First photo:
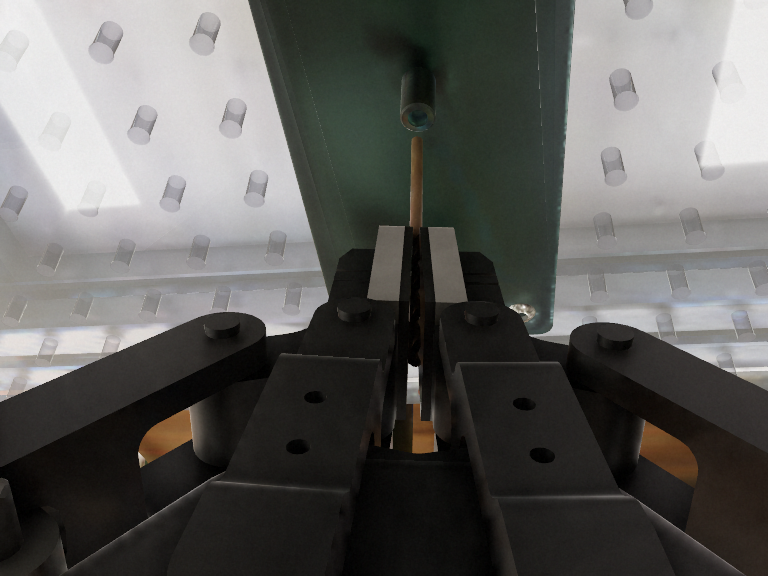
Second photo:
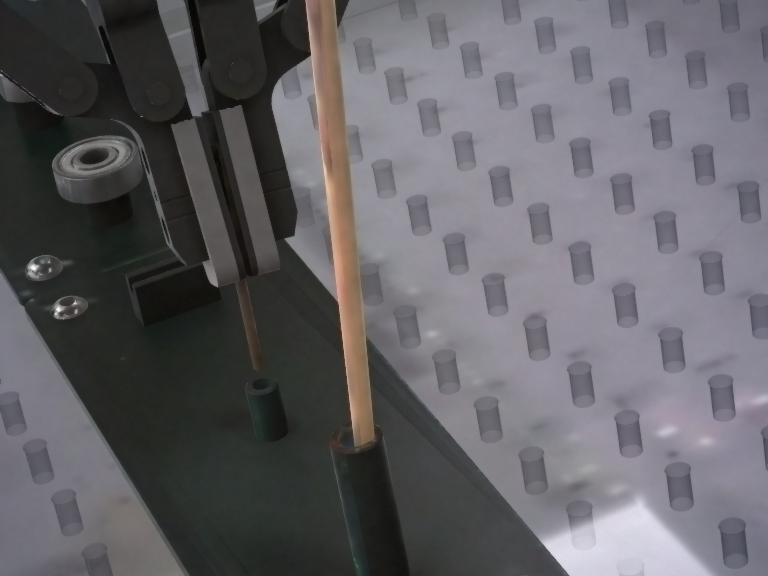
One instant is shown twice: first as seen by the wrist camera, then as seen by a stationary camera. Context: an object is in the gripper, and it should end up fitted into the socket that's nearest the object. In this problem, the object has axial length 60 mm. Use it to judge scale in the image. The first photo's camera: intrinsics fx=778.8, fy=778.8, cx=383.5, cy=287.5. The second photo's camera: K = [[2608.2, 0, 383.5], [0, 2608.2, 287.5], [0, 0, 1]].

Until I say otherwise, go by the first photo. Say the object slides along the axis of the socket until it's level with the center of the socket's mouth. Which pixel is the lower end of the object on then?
(417, 124)
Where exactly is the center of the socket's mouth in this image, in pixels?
(417, 118)
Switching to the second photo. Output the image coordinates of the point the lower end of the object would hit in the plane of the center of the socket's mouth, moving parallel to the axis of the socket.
(263, 387)
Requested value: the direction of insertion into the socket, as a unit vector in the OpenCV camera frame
[0.16, 0.84, 0.52]
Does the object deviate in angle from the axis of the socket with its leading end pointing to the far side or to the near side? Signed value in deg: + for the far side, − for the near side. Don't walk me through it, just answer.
1
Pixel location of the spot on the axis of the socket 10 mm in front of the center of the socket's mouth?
(253, 349)
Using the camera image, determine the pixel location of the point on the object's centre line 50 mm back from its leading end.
(220, 184)
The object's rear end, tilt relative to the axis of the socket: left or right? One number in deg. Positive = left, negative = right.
0
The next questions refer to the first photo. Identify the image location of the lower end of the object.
(417, 140)
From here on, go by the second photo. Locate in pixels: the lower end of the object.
(259, 368)
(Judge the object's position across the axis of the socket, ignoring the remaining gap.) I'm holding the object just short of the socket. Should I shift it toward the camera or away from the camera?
I should shift it away from the camera.
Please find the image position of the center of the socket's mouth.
(261, 384)
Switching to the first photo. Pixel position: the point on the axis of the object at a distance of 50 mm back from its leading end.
(414, 320)
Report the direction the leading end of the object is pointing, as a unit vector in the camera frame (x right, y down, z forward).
[0.04, -0.77, 0.64]
